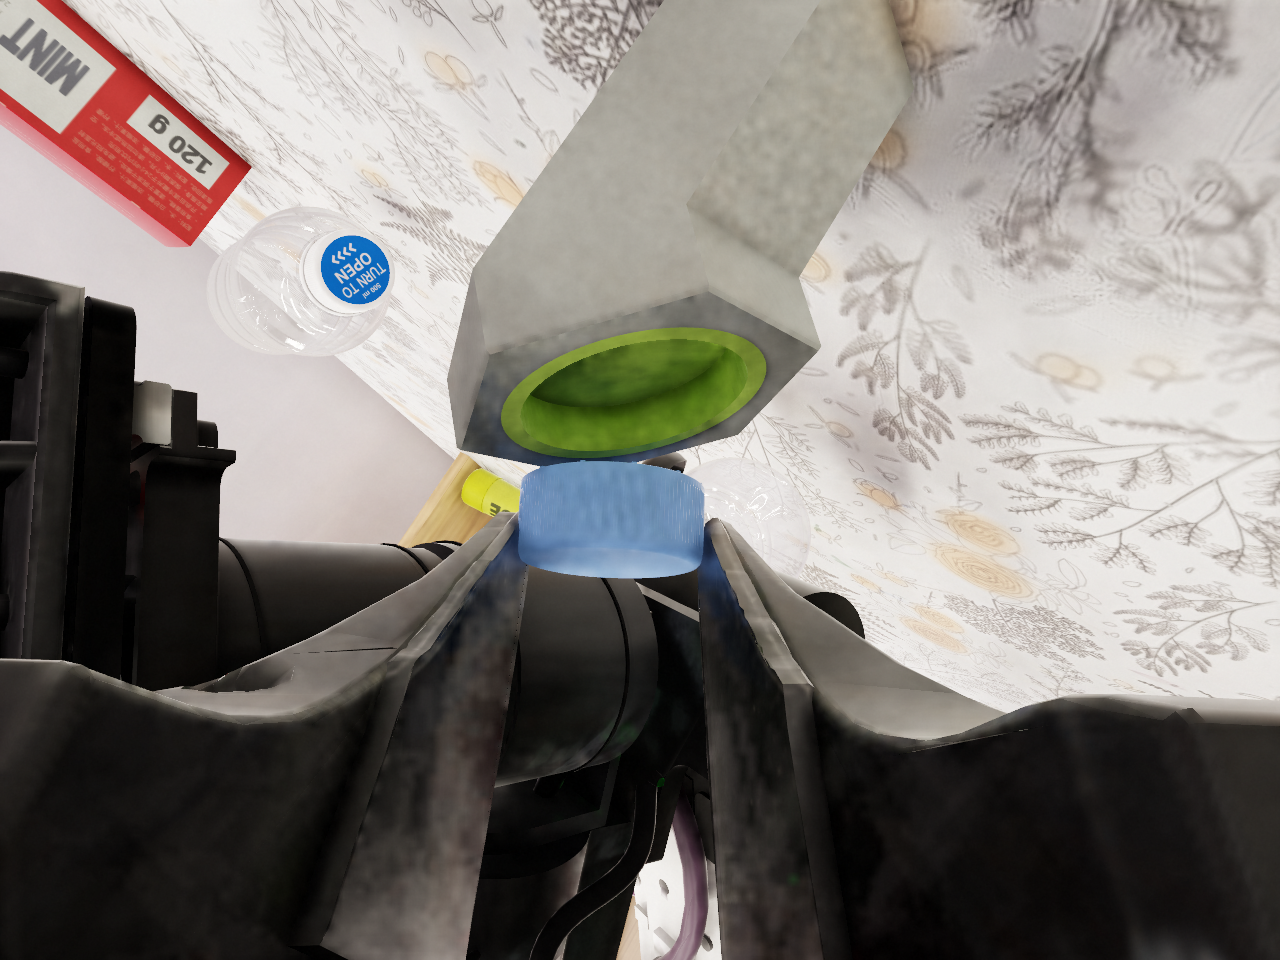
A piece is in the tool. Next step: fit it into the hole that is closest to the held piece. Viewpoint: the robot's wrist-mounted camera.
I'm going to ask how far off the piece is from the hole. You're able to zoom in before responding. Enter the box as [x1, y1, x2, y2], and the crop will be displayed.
[460, 240, 840, 620]
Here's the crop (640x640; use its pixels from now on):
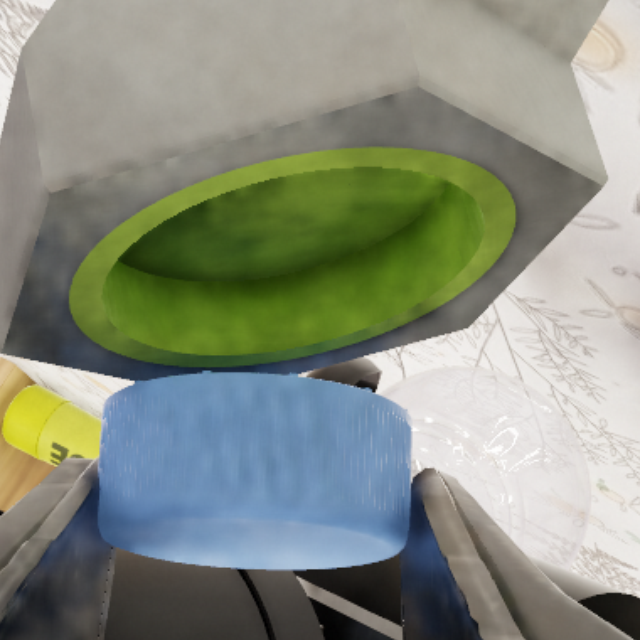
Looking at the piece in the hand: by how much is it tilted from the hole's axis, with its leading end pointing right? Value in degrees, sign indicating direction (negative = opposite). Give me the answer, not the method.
+14.4
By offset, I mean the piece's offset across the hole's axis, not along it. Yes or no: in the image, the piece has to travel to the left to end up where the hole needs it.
No
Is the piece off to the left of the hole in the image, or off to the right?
It's off to the left.
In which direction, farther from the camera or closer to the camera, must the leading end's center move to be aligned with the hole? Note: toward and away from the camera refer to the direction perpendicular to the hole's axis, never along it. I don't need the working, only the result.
Closer
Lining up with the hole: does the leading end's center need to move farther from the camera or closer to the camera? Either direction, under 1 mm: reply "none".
Closer
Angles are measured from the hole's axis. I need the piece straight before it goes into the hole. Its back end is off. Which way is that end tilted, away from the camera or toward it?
Away from the camera.
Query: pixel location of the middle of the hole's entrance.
(295, 272)
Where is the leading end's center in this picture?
(258, 415)
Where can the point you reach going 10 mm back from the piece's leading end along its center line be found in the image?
(253, 508)
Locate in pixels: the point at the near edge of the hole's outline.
(279, 177)
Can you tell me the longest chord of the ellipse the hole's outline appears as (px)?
391
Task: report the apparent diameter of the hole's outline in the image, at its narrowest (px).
169
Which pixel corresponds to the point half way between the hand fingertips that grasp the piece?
(257, 419)
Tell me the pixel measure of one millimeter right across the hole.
11.0
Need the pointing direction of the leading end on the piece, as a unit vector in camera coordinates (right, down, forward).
[0.04, -0.96, 0.28]
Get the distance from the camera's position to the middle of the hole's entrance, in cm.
12.6 cm
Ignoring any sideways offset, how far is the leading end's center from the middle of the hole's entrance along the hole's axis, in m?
0.0042 m
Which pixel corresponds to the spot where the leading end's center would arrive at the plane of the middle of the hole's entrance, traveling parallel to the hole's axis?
(250, 379)
